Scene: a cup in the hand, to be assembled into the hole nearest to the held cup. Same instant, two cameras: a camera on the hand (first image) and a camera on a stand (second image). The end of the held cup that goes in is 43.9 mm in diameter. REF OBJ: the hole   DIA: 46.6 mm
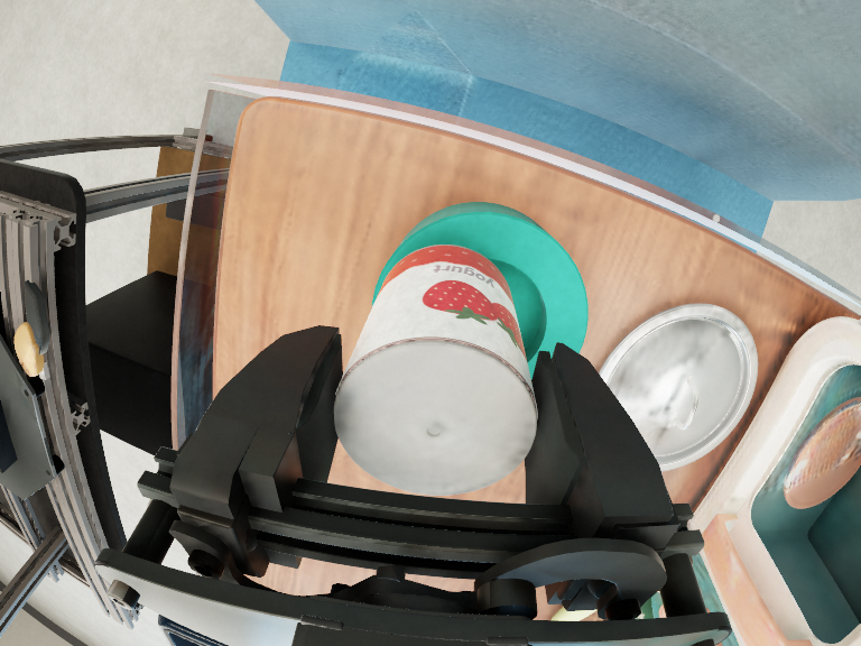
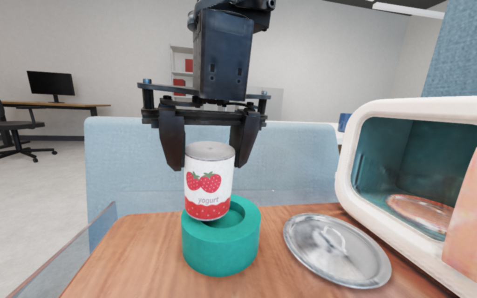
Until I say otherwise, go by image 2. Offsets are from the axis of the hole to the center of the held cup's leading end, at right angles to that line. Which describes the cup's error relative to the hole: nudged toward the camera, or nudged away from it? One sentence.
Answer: It's nudged away from the camera.
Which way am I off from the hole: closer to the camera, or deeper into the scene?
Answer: Deeper into the scene.
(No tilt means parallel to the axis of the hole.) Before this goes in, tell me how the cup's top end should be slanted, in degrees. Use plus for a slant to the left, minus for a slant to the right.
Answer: +2°
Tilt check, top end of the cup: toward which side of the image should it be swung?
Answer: Left
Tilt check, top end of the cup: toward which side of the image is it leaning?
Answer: Right
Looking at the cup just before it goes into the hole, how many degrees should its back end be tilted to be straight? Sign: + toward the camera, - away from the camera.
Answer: -6°
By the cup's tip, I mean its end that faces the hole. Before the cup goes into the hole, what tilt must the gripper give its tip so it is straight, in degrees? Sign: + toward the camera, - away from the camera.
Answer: +6°
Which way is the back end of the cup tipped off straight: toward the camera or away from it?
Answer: The back end is tipped toward the camera.
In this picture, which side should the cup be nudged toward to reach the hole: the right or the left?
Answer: It should be nudged toward the right.
